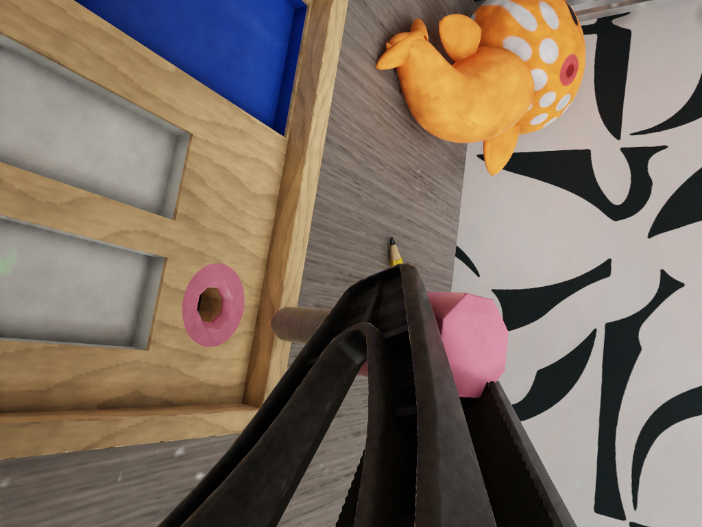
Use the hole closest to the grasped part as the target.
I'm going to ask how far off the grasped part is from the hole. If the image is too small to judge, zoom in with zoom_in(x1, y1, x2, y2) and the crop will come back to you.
zoom_in(160, 220, 370, 430)
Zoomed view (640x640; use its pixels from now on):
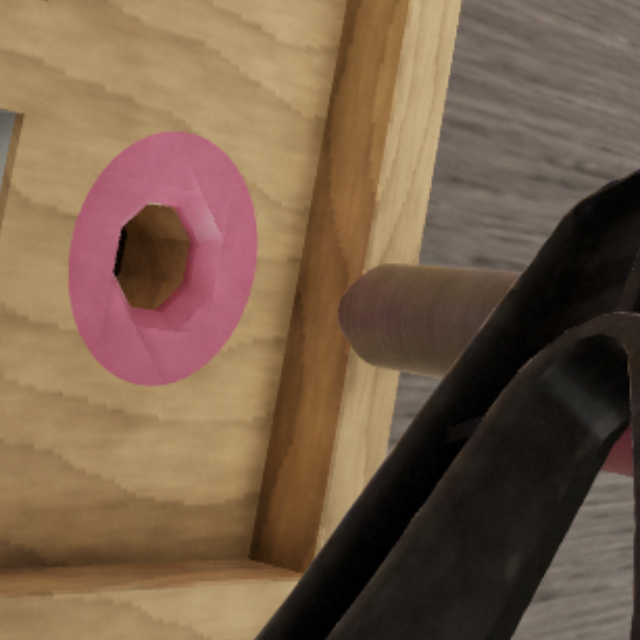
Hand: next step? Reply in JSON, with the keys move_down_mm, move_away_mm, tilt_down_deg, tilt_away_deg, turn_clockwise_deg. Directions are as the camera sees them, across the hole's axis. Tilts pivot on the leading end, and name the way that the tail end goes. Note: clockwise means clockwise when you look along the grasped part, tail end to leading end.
{"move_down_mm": -2.1, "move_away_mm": 0.8, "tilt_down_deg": 1, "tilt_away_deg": 23, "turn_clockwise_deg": 0}
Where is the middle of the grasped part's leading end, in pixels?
(365, 312)
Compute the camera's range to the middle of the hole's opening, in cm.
14.4 cm
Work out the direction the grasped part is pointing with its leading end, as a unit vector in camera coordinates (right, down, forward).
[-0.59, 0.03, 0.81]
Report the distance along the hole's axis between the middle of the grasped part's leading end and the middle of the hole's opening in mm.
22.9 mm
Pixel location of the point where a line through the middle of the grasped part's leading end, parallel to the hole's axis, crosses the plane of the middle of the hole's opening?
(158, 281)
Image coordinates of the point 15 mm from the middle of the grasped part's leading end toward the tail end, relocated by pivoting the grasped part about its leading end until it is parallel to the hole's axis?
(524, 336)
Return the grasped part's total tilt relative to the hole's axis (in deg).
23°
